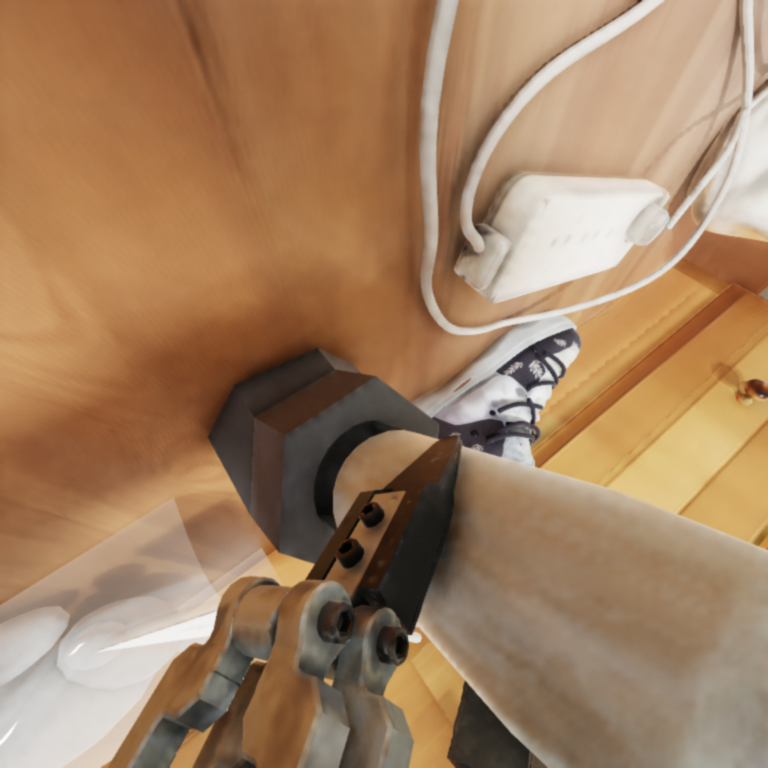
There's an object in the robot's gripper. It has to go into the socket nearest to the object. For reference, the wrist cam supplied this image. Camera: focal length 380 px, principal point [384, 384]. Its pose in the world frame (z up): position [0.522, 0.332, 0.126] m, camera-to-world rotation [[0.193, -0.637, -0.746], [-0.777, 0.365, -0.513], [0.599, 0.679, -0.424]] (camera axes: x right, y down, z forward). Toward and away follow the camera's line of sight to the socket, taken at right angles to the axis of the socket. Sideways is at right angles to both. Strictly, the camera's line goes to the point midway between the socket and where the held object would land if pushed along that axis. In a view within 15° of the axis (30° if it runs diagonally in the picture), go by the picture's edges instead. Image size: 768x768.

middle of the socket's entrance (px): [370, 480]
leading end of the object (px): [390, 491]
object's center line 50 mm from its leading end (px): [463, 537]
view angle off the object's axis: 33 degrees
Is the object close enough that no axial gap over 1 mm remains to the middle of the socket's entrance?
no
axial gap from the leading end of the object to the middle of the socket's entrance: 14.6 mm
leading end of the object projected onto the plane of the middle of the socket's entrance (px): [371, 481]
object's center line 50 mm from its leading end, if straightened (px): [481, 543]
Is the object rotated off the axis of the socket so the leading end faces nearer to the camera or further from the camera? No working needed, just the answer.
further
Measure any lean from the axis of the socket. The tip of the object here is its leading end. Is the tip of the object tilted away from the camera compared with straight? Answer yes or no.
yes
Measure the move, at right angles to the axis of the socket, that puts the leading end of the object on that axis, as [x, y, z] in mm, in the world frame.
[0.5, 0.6, -0.4]
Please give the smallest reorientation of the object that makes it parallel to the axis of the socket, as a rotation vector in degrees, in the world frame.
[5, -7, -5]
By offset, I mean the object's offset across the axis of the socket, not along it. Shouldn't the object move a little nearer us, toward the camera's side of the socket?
Yes
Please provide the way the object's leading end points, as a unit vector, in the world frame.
[-0.73, -0.12, -0.67]
